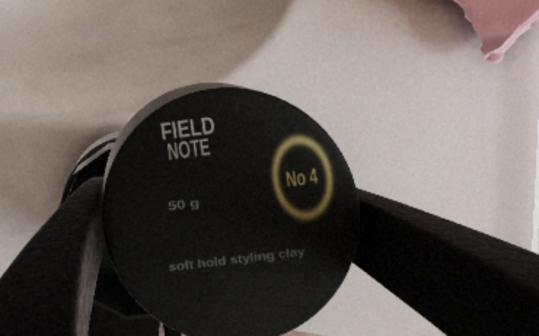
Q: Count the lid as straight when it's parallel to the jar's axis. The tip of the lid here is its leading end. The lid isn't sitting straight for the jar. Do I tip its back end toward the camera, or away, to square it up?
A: Toward
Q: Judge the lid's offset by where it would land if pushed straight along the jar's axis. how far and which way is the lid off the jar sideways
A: 30.0 mm right
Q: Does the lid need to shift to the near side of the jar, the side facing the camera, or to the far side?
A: far
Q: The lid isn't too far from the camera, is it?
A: No, it isn't.
